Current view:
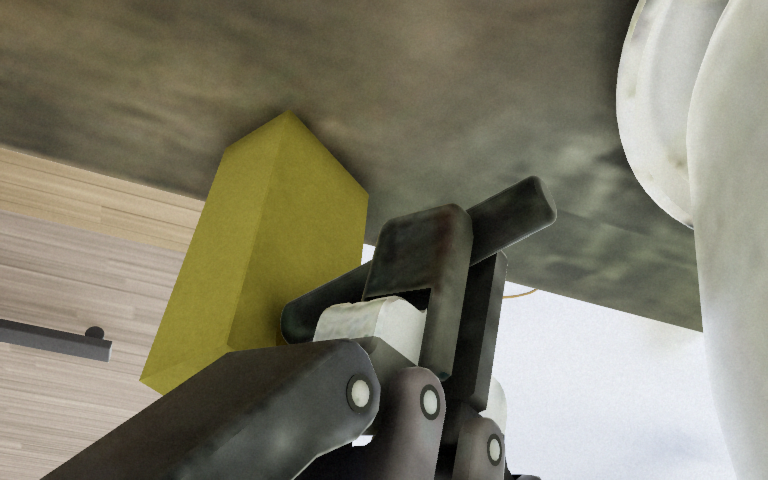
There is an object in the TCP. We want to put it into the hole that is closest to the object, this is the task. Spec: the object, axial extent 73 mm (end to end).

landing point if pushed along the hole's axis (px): (287, 328)
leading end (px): (290, 327)

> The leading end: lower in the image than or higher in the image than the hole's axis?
higher

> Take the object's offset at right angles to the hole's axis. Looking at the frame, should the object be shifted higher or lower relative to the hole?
Lower
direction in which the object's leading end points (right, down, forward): [-0.79, 0.43, 0.43]
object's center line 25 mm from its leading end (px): (367, 288)

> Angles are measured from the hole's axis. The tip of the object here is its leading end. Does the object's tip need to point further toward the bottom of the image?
No
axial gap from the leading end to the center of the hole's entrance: 1.1 mm
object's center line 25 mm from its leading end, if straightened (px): (370, 294)
